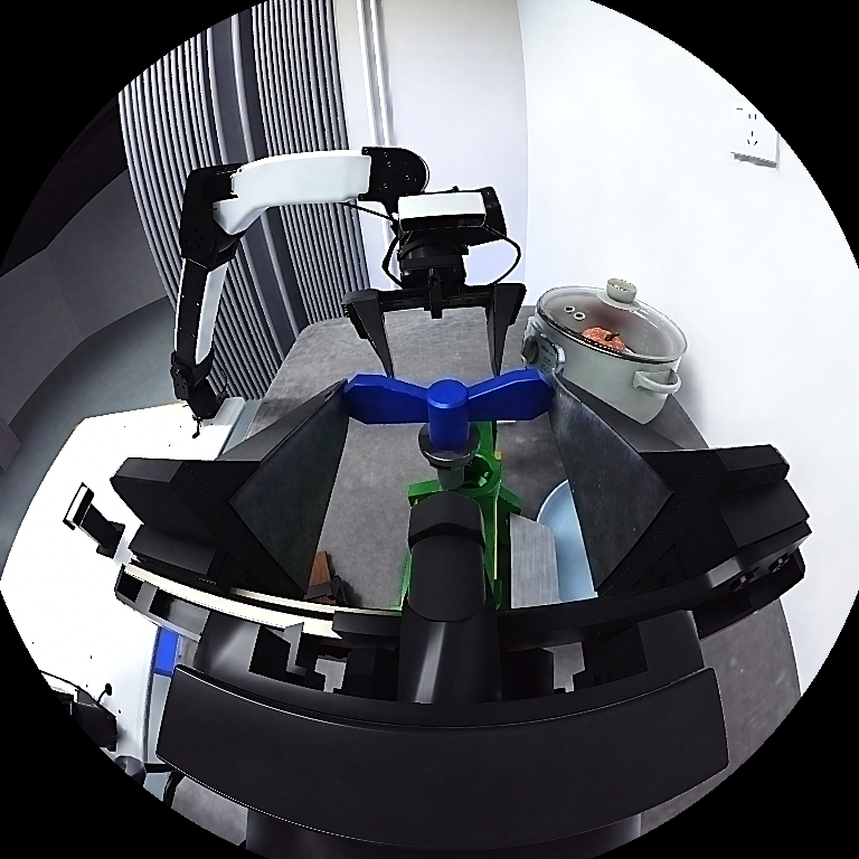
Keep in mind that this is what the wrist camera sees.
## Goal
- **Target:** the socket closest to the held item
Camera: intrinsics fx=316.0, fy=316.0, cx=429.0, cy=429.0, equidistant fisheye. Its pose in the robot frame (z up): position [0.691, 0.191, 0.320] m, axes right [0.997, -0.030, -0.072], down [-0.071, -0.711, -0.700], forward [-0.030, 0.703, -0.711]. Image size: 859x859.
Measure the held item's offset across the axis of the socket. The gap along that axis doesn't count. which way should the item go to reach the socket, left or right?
right

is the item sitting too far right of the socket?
no

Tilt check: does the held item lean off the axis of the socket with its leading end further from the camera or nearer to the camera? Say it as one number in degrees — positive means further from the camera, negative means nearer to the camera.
1

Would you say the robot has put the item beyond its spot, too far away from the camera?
No

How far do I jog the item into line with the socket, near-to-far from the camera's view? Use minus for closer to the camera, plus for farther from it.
+6.3 mm

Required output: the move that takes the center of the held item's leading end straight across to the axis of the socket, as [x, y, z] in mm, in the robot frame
[9.5, 5.4, 0.0]

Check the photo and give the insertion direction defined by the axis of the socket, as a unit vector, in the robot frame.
[0.00, 0.00, -1.00]

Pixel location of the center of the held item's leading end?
(450, 480)

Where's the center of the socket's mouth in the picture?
(470, 470)

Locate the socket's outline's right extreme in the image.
(491, 470)

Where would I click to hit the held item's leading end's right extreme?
(464, 480)

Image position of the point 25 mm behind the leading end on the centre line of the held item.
(449, 444)

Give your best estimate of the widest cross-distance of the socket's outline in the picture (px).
42 px

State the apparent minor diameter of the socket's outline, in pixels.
34 px

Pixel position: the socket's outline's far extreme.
(469, 453)

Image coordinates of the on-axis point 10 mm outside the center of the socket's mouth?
(470, 456)

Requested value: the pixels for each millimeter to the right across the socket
2.1

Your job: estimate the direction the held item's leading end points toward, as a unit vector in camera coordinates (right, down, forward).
[0.07, 0.69, 0.72]

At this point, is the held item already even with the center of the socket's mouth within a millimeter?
yes

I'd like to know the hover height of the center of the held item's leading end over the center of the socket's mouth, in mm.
0.7 mm

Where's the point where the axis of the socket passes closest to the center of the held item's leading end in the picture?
(470, 469)

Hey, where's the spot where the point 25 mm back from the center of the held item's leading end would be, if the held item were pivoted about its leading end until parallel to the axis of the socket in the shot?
(449, 443)

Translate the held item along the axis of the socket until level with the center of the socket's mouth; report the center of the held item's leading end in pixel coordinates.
(450, 481)
